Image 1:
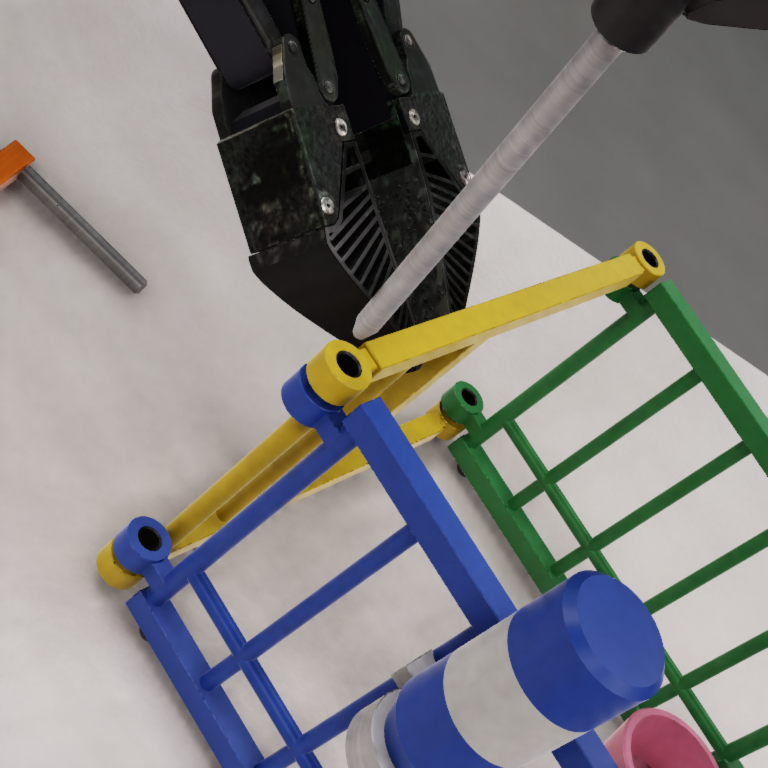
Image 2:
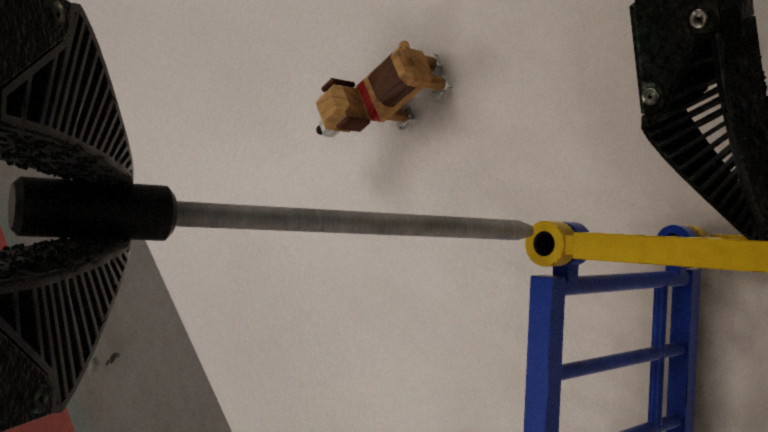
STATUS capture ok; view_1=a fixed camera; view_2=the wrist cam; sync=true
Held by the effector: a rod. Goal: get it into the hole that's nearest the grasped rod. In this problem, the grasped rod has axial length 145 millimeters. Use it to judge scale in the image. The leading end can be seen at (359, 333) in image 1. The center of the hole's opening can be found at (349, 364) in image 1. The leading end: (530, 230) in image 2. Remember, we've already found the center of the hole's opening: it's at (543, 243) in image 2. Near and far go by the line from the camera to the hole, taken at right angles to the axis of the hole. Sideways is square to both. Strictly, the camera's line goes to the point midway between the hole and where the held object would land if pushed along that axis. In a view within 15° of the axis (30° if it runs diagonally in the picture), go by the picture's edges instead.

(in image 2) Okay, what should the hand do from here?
Tilt the rod's tail end 16° toward the camera, pivoting on its leading end. Shift the rod 4 mm down in the image. Then slide it straight in.
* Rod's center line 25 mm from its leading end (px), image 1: (405, 278)
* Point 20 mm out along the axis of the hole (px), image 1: (401, 317)
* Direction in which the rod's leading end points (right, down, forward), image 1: [-0.42, 0.45, 0.78]
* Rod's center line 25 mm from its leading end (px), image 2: (462, 227)
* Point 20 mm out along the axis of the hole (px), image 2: (506, 243)
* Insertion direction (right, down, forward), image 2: [0.68, 0.02, 0.73]
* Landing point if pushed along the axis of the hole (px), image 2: (543, 231)
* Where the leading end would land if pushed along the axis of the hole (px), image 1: (340, 350)
